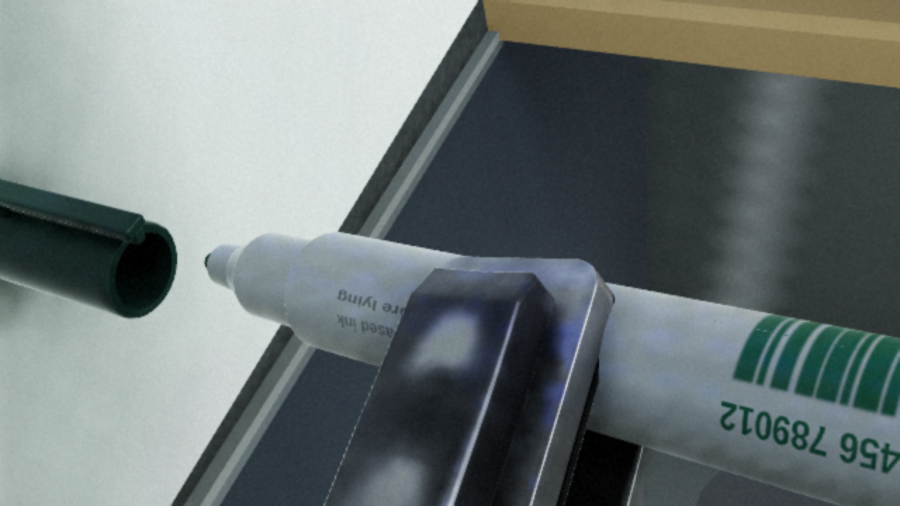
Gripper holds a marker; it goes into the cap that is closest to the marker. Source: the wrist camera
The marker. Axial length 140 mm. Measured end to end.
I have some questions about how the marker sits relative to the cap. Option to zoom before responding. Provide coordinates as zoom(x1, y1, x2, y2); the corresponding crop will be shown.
zoom(10, 50, 380, 420)
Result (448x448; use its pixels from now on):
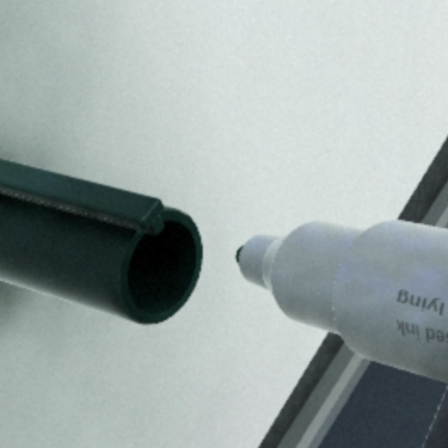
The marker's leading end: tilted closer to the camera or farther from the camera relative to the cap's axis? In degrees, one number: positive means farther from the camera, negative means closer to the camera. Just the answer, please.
16
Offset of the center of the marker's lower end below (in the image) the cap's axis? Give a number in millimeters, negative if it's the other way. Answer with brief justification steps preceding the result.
Leading end at (241, 254), cap at (162, 267)
Gap along the axis ≈ 13.2 mm
Pushed straight in, it lands at (169, 235)
Its miss has a component of 31.7 px up in the image
Scale that way ≈ 6.93 px/mm
Offset = 31.7 / 6.93 = 4.6 mm
Answer: -4.6
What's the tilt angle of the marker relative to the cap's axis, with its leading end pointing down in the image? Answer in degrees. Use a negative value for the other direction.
0
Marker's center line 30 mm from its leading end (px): (387, 290)
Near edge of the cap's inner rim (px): (129, 258)
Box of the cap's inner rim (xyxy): [127, 220, 195, 313]
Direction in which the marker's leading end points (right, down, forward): [-0.76, -0.14, 0.63]
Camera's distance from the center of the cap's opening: 16.8 cm
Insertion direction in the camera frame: [-0.90, -0.20, 0.39]
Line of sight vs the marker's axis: 37°
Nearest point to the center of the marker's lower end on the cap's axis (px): (235, 286)
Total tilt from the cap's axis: 16°
